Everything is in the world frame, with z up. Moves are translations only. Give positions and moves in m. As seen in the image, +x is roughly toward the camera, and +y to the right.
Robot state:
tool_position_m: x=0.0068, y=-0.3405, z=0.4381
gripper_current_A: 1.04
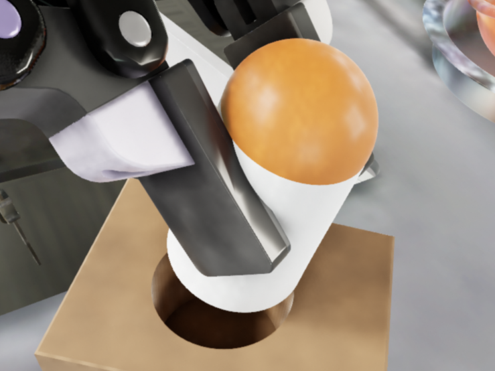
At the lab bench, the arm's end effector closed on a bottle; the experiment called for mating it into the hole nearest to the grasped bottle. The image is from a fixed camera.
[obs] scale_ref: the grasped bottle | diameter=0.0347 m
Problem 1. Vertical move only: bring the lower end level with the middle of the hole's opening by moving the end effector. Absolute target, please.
x=0.0068, y=-0.3405, z=0.4303
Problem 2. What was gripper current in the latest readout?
1.04 A
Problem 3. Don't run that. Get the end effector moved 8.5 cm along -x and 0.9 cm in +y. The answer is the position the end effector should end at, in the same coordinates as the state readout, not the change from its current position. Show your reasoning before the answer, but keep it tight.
Now at x=0.0068, y=-0.3405, z=0.4381
Move by x=-0.0850, y=0.0090, z=0.0000
x: 0.0068 - 0.0850 = -0.0782
y: -0.3405 + 0.0090 = -0.3315
z: 0.4381 + 0.0000 = 0.4381
Final answer: x=-0.0782, y=-0.3315, z=0.4381
